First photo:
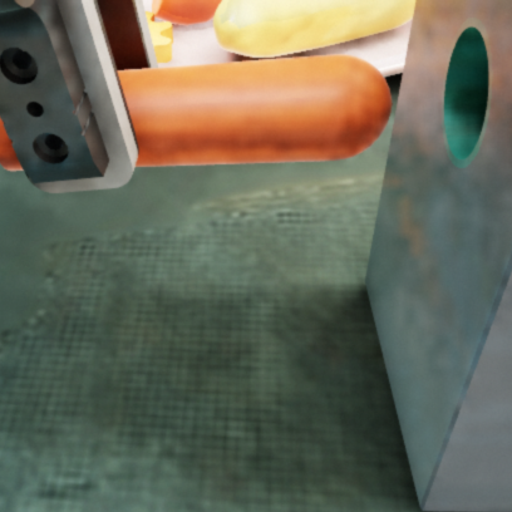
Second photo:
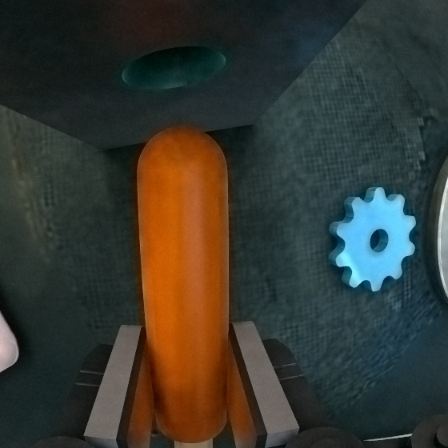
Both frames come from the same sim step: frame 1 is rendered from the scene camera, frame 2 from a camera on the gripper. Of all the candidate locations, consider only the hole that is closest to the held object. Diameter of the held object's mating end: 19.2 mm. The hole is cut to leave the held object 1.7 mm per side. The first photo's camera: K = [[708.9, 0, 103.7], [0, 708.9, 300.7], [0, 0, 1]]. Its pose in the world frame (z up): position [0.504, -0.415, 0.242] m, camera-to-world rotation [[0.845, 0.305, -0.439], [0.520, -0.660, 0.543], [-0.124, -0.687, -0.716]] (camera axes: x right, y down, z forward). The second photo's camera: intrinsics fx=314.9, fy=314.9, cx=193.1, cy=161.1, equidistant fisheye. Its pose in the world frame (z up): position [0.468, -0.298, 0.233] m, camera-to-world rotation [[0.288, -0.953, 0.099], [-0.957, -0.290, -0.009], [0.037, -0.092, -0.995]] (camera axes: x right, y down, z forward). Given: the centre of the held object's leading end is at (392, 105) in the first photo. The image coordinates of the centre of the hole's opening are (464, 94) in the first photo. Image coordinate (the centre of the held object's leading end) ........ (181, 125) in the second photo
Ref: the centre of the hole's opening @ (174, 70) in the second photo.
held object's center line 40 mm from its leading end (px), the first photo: (175, 116)
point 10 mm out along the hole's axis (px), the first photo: (405, 98)
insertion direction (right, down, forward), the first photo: [0.99, -0.02, -0.15]
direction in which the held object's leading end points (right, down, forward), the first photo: [0.95, 0.03, -0.30]
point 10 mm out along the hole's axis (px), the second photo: (181, 115)
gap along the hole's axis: 11.9 mm
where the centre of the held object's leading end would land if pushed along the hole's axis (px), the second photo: (172, 73)
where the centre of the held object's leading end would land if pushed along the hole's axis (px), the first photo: (461, 101)
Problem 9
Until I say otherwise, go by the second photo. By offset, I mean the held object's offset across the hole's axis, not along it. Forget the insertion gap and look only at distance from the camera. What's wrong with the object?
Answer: Too far from the camera.
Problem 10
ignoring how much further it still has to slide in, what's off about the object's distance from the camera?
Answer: it's too far
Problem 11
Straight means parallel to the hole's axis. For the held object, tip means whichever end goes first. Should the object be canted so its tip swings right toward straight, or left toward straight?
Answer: Left
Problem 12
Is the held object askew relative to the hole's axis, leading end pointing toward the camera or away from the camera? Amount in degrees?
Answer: toward, 4 degrees
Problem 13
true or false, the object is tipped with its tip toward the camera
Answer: true
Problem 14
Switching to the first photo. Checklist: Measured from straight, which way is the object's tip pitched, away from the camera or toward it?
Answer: The tip is pitched 9° toward the camera.
